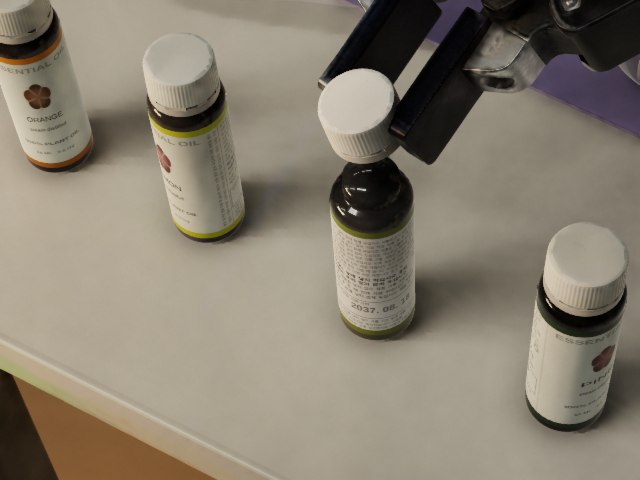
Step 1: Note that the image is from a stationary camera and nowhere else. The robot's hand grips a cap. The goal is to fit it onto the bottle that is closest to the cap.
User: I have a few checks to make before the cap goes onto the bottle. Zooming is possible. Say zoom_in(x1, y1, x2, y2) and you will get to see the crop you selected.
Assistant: zoom_in(280, 70, 470, 260)
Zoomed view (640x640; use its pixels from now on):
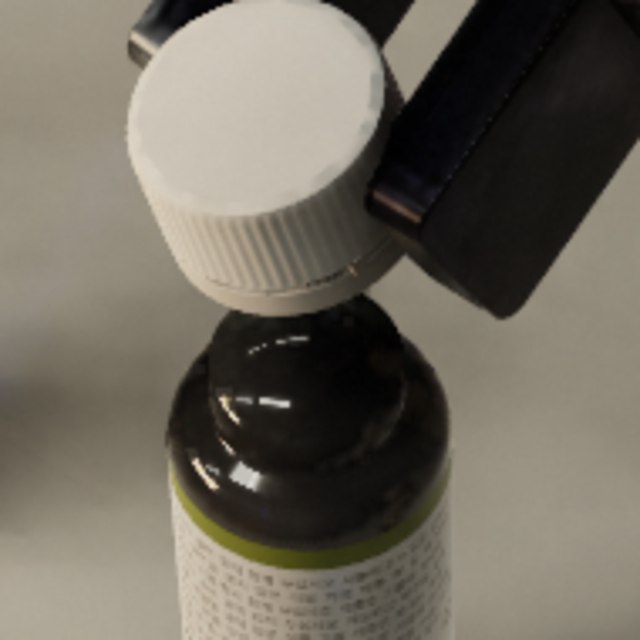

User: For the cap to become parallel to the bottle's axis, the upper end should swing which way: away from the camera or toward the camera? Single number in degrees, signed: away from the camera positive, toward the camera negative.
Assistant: 4

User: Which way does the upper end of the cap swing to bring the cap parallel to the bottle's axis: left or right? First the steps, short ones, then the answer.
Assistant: Leading end at [299, 201]
10 mm back along its center line: [267, 130]
If it were straight, that would be at [295, 120]
The difference has a component of 28.7 px left
At about 13.06 px/mm, that's 28.7 / 13.06 = 2.2 mm
Its upper end leans asin(2.2 / 10) = 13° that way, so its leading end points right
Answer: Right
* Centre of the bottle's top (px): [306, 357]
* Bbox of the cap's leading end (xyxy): [168, 89, 432, 316]
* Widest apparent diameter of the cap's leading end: 272 px
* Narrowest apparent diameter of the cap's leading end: 217 px
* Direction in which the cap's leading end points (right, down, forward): [0.27, 0.49, 0.83]
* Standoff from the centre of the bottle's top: 20.9 mm
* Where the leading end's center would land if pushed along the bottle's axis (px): [306, 361]
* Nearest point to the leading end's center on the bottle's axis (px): [298, 197]
